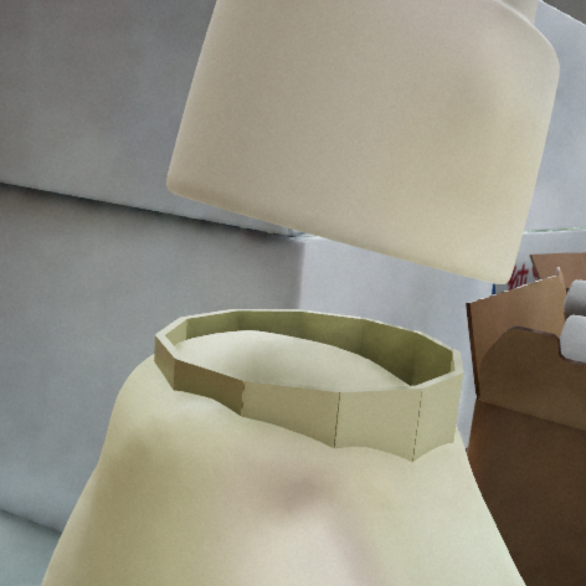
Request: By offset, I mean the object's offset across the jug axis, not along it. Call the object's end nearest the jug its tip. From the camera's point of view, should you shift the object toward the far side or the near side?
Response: The near side
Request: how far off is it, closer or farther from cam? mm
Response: farther, 2 mm
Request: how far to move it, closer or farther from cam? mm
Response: closer, 2 mm
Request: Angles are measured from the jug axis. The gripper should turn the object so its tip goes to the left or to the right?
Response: So the tip goes to the right.
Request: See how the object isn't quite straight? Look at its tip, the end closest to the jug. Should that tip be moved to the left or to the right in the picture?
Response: Right
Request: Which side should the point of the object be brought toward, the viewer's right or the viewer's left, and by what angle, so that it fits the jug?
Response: The viewer's right, 9°
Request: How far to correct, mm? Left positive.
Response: 3 mm
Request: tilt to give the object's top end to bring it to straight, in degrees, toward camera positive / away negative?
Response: +7°
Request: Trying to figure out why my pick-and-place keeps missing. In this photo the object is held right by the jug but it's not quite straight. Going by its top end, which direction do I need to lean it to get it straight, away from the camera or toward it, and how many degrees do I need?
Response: Toward the camera, 7°
